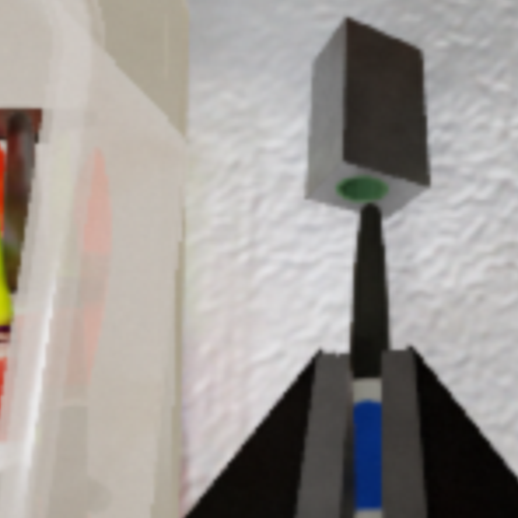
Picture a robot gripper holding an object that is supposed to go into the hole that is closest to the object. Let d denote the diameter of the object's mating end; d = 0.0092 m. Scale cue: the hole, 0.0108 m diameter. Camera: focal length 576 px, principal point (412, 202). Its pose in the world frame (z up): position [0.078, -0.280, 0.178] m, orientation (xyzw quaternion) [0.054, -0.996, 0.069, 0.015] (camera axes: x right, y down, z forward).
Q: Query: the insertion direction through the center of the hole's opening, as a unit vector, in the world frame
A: [0.12, -0.93, -0.35]
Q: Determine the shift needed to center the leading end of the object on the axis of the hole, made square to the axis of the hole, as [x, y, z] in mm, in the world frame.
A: [2.0, -0.1, 0.9]
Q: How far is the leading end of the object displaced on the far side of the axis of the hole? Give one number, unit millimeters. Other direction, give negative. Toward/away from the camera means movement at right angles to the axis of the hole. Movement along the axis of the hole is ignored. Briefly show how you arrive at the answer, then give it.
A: Leading end at (370, 206), hole at (361, 189)
Gap along the axis ≈ 4.3 mm
Pushed straight in, it lands at (370, 191)
Its miss has a component of 1.7 px further from the camera
Scale that way ≈ 1.99 px/mm
Offset = 1.7 / 1.99 = 0.9 mm
Answer: +0.9
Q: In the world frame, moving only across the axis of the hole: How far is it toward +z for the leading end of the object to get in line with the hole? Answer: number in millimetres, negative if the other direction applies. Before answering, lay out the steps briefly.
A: Move to the right ≈ -2.0 mm, along [-0.99, -0.12, -0.04]
Move further from the camera ≈ -0.8 mm, along [0.00, 0.36, -0.93]
z: -2.0 × -0.04 + -0.8 × -0.93 = 0.8 mm
Answer: +0.8
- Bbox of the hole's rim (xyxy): [340, 178, 383, 199]
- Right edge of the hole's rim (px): (383, 189)
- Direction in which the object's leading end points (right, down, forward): [-0.04, -0.88, 0.47]
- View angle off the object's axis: 62°
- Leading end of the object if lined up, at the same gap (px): (361, 204)
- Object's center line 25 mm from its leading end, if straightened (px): (370, 303)
